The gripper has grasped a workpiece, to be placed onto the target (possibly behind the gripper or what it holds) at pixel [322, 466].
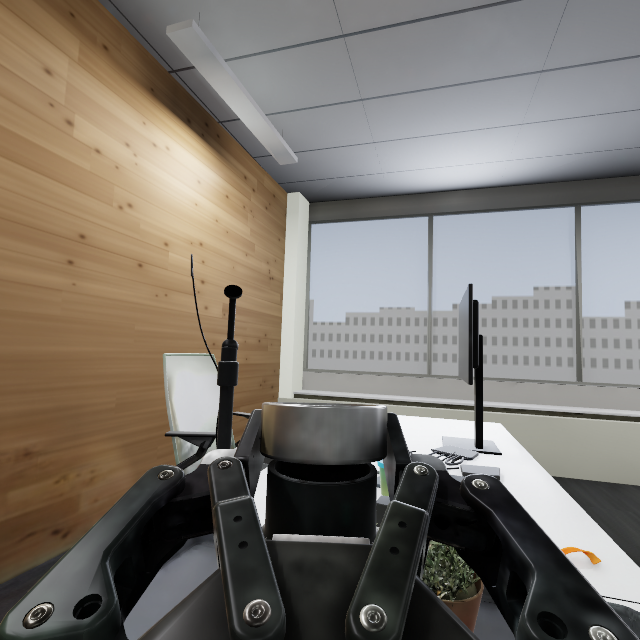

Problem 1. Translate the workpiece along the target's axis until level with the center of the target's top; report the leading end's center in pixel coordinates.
(323, 466)
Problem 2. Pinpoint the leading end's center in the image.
(323, 454)
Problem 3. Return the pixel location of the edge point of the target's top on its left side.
(267, 463)
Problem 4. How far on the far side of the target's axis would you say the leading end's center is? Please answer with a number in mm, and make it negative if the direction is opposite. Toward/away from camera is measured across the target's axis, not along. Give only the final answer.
-0.6
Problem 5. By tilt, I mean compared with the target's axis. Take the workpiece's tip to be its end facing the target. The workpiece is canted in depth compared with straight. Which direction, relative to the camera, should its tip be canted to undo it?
Away from the camera
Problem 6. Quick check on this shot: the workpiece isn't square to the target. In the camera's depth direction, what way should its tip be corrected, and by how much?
Away from the camera, 6°
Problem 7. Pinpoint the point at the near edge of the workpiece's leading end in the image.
(323, 465)
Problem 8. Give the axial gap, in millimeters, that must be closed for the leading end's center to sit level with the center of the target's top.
5.2 mm
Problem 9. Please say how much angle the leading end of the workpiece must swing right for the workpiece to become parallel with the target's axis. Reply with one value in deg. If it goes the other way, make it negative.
-1
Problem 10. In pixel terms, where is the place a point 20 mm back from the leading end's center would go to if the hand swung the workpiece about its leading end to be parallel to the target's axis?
(324, 408)
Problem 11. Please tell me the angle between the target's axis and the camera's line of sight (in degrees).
74°
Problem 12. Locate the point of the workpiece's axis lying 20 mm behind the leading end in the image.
(324, 408)
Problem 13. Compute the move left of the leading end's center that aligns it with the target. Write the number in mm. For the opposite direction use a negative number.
0.4
